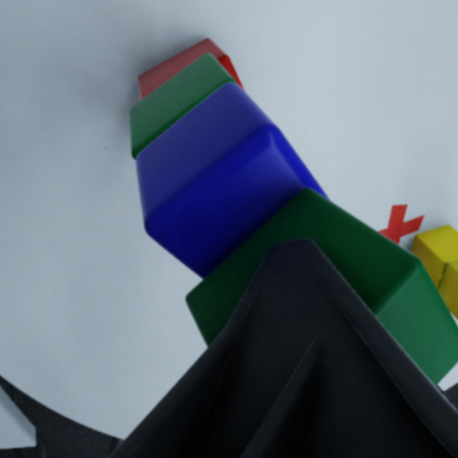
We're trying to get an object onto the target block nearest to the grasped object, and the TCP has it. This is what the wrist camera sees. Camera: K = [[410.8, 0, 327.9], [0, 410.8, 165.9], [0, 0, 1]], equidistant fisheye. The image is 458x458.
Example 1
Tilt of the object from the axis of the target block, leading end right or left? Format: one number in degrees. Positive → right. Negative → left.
-7
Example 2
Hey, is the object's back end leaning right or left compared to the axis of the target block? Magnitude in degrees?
7° right
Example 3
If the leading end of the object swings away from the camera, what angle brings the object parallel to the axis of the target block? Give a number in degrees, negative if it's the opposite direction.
-9
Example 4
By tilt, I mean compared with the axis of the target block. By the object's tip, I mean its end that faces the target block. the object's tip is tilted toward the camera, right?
no
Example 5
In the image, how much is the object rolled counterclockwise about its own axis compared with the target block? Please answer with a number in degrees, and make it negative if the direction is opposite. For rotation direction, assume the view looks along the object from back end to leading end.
-1
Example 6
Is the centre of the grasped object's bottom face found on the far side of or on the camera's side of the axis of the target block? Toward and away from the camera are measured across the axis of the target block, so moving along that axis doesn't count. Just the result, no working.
Far side
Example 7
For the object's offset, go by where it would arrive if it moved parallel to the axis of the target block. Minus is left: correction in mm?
-1 mm
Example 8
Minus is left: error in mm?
1 mm
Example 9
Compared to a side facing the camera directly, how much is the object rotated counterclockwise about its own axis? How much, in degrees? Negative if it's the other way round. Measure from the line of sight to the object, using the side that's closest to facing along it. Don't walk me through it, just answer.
3
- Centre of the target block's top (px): (253, 230)
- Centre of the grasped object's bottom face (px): (287, 285)
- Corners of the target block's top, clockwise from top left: (147, 233), (274, 131), (343, 226), (240, 306)
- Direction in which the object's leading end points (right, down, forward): [-0.52, -0.27, 0.81]
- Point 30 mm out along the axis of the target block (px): (292, 297)
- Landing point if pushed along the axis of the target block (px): (278, 268)
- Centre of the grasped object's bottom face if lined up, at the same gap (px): (263, 247)
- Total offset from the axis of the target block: 20 mm
